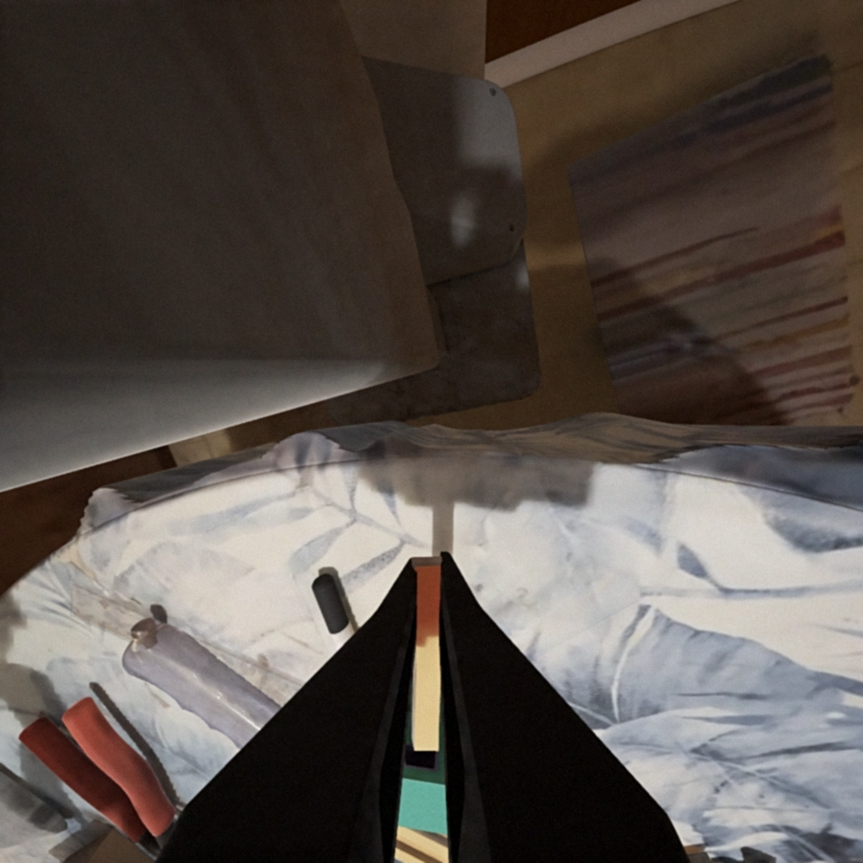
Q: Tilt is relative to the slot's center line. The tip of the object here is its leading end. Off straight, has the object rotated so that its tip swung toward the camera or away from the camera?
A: Away from the camera

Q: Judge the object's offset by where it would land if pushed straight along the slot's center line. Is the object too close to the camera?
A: Yes.

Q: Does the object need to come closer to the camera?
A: No.

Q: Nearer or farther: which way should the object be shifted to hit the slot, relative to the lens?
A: Farther

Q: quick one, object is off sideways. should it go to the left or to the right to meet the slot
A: to the left

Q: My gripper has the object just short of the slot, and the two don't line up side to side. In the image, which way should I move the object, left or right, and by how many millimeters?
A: Left, 2 mm

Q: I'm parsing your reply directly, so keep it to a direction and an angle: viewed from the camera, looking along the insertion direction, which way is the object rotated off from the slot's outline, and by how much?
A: counterclockwise 6°

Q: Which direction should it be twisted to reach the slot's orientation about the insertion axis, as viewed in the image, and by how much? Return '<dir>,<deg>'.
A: clockwise,6

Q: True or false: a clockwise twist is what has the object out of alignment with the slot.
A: False
